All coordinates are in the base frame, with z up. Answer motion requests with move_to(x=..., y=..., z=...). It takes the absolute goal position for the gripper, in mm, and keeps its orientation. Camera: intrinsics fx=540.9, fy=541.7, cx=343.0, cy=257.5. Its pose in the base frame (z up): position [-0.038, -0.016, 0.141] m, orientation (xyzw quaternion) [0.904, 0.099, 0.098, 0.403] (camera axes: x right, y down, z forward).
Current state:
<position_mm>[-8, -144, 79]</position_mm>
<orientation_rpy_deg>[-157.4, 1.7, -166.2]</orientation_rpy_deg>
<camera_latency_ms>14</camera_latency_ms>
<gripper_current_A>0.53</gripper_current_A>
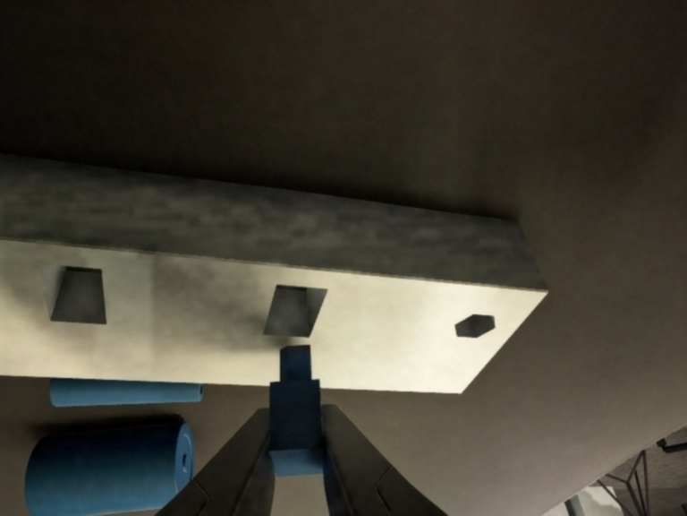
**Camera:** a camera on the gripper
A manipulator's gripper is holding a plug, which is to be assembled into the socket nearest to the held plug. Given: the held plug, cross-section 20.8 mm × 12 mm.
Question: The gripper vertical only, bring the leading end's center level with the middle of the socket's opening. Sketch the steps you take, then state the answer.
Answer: Now at [-8, -144, 79]
Move by [0, 0, -6]
x: -8 + 0 = -8
y: -144 + 0 = -144
z: 79 - 6 = 73
Answer: move_to(x=-8, y=-144, z=73)
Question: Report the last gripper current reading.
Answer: 0.53 A
